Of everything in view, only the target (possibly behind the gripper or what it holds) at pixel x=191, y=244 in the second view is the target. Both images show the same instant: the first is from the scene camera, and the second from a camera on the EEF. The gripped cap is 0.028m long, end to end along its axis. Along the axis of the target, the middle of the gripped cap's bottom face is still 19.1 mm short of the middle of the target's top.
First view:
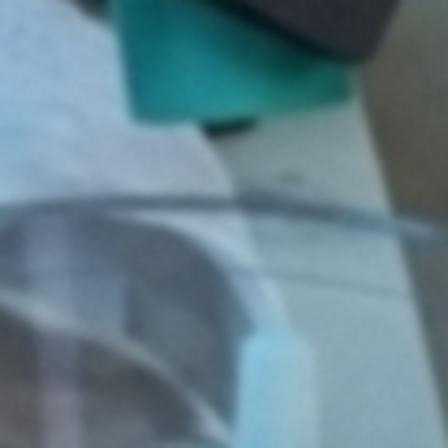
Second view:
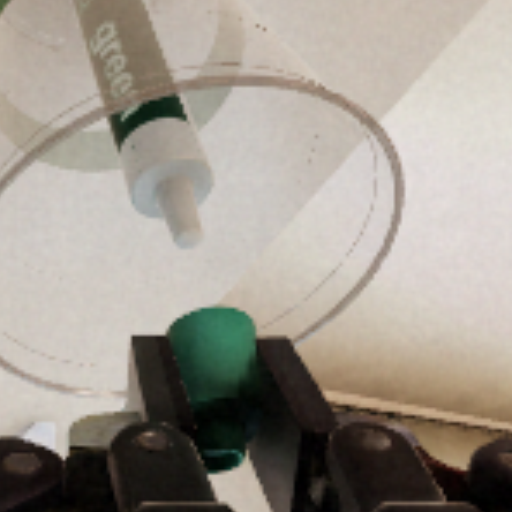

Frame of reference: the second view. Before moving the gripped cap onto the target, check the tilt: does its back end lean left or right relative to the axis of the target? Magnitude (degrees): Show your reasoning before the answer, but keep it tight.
Leading end at [209, 331]
20 mm back along its center line: [214, 423]
If it were straight, that would be at [239, 418]
The difference has a component of 25.3 px left
At about 5.66 px/mm, that's 25.3 / 5.66 = 4.5 mm
Its back end leans asin(4.5 / 20) = 13° that way, so its leading end points right
Answer: 13° left
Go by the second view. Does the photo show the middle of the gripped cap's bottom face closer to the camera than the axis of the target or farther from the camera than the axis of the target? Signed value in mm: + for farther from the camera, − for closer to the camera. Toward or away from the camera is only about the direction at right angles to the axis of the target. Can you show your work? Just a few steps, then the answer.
The second view: leading end at [209, 331], target at [191, 244]
The first view: leading end at [243, 114], target at [279, 330]
Let g be the gap along the axis, d the offset away from the second view's camera, and s the offset to the right in the second view
s ≈ -2.2 mm
In the second view it looks 16.5 mm out along the axis: 0.77 g + 0.64 d + 0.01 s = 16.5
In the first view it looks 17.7 mm out along the axis: 0.94 g - 0.25 d - 0.23 s = 17.7
Solving: g = 19.1 mm, d = 2.9 mm
Answer: 2.9
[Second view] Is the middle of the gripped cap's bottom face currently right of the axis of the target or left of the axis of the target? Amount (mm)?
2.2 mm left
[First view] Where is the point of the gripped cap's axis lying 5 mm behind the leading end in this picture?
[236, 54]
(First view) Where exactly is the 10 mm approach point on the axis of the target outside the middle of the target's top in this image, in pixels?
[284, 219]
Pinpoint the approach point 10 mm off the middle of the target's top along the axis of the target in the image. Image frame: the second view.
[204, 282]
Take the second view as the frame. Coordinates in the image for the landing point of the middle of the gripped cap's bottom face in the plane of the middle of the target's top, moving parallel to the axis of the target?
[183, 257]
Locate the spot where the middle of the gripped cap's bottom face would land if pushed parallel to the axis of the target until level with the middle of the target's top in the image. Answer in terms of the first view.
[236, 330]
